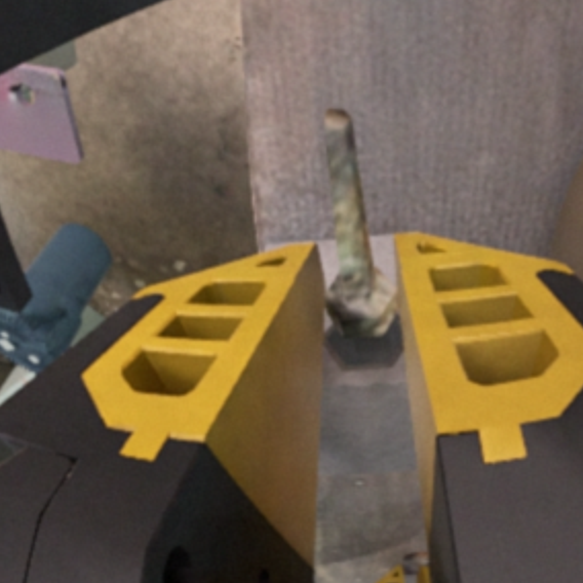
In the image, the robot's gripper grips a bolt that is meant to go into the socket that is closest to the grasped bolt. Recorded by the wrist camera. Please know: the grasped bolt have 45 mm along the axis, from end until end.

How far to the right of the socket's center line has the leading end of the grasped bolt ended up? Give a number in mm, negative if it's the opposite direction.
0.1
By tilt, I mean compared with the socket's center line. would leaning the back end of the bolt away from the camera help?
yes
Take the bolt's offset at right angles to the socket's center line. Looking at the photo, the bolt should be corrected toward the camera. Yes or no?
No
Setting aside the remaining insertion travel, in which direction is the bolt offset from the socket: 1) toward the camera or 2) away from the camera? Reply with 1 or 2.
1
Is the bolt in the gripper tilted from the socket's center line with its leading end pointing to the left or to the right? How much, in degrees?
right, 1 degree
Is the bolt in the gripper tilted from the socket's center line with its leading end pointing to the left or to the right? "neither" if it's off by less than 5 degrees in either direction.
neither
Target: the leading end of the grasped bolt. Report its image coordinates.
[362, 311]
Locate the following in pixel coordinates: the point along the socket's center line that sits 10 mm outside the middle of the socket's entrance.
[361, 307]
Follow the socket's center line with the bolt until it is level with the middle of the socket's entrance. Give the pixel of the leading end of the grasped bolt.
[371, 358]
